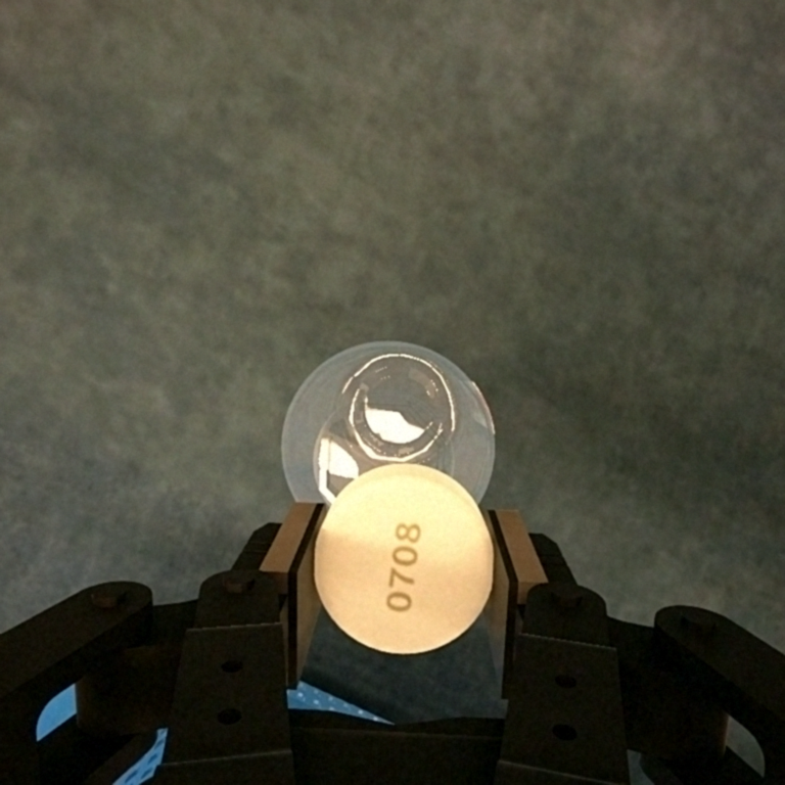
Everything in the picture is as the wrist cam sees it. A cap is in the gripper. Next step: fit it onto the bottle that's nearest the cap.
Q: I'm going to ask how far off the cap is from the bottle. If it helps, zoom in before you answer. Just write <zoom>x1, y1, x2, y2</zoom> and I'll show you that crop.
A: <zoom>220, 280, 620, 680</zoom>
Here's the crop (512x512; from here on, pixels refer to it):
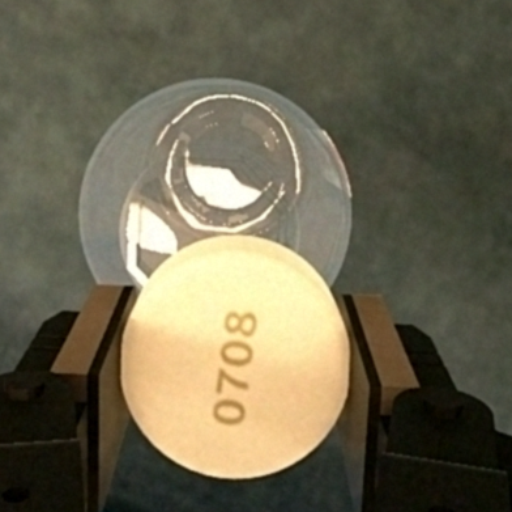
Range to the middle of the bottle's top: 16.2 cm
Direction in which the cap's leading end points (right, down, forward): [0.03, -0.07, 1.00]
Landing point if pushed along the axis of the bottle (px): [236, 325]
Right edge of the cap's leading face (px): [340, 338]

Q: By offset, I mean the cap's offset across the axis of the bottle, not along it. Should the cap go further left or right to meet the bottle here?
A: left

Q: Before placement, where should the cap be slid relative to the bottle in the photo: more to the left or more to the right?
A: It should be slid more to the left.

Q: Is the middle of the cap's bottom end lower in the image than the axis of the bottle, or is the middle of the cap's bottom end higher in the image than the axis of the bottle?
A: Lower

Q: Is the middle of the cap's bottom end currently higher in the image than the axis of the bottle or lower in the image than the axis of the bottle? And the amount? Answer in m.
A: 0.0155 m lower
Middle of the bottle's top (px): [207, 240]
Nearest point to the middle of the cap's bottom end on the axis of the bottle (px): [205, 247]
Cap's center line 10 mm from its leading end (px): [235, 355]

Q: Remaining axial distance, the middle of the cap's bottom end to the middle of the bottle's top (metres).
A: Hard to tell from nearly end-on: roughly 0.0000 to 0.0170 m. A look from the side would help.
